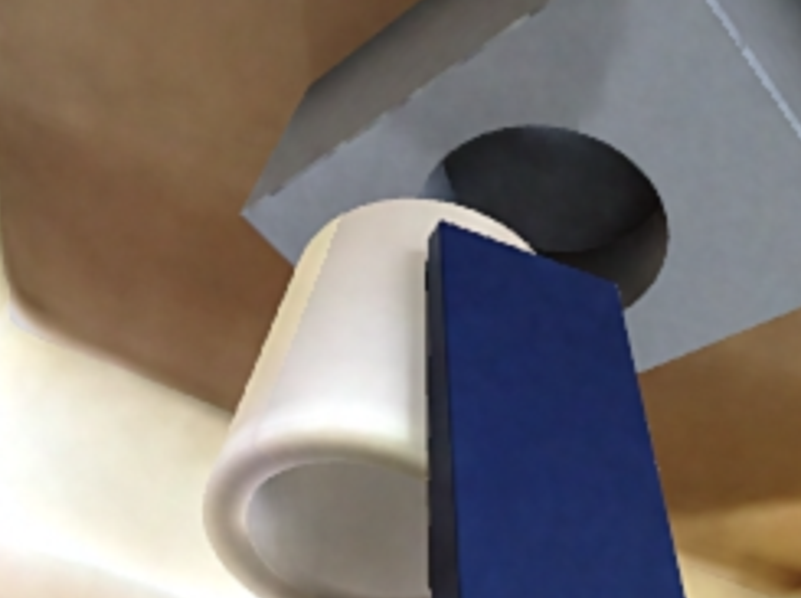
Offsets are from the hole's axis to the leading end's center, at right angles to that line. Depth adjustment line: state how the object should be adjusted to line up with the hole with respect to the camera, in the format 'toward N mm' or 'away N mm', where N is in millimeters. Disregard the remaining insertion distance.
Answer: away 1.2 mm
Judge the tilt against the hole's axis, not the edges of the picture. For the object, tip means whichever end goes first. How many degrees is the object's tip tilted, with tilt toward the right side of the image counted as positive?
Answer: -2°
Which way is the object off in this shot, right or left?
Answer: It's off to the left.
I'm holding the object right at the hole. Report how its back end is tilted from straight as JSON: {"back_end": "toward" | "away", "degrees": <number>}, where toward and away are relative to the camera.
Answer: {"back_end": "toward", "degrees": 2}
